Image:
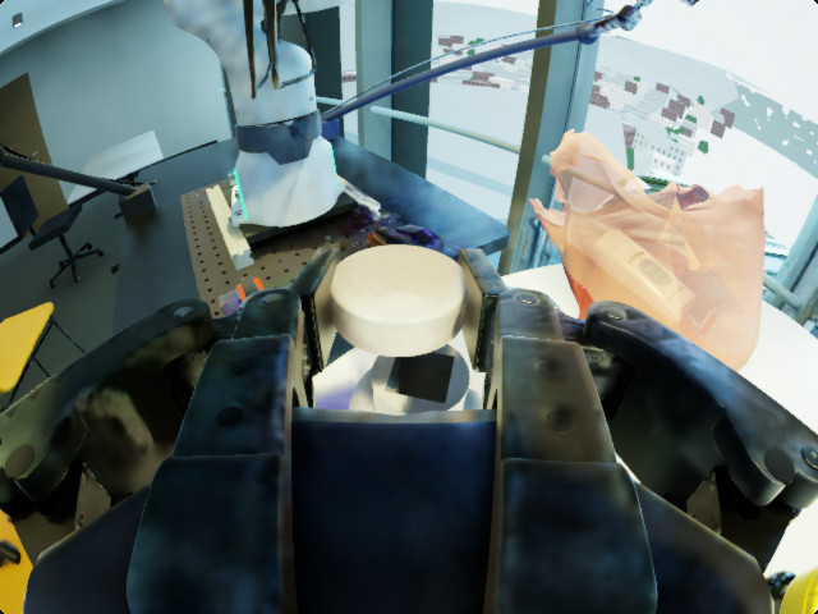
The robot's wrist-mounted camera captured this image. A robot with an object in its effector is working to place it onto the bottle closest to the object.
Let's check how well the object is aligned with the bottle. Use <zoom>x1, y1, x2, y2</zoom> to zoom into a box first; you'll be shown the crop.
<zoom>270, 250, 510, 490</zoom>
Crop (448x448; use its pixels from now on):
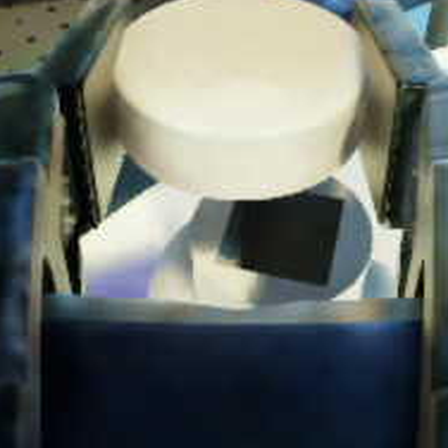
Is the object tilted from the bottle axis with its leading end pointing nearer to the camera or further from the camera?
nearer
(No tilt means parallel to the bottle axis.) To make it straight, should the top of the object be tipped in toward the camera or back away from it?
It should be tipped 5 degrees in toward the camera.
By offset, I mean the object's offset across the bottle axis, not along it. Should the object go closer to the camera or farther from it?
Closer
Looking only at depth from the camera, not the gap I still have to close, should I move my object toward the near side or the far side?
Toward the near side.
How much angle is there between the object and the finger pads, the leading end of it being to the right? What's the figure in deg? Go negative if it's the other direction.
-1
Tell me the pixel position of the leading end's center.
(240, 113)
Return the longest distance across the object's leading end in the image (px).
247 px
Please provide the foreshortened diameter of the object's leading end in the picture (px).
155 px
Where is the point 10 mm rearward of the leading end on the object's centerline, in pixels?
(240, 61)
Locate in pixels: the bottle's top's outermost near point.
(280, 310)
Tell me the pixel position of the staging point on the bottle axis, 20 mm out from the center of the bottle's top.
(289, 159)
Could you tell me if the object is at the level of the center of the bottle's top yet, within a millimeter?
no
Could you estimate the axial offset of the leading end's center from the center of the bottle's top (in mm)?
27.5 mm
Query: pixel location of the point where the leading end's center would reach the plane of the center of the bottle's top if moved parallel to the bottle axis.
(239, 217)
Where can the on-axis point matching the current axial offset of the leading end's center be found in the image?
(291, 127)
